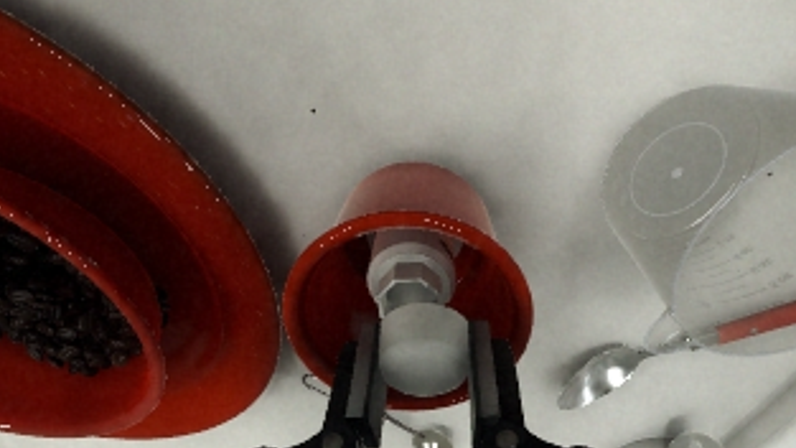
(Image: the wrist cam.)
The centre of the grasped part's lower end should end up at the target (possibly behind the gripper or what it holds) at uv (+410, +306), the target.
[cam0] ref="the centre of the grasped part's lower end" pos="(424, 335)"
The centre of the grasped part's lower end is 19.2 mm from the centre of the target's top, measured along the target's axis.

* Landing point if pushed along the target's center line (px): (425, 303)
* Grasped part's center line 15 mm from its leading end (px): (423, 371)
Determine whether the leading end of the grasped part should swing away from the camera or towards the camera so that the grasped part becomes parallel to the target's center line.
Away
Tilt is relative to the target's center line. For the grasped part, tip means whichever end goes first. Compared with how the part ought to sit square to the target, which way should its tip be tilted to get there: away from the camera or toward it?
Away from the camera
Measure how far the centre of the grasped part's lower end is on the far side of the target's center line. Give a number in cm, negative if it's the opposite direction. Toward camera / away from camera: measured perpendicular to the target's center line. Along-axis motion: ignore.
-0.2
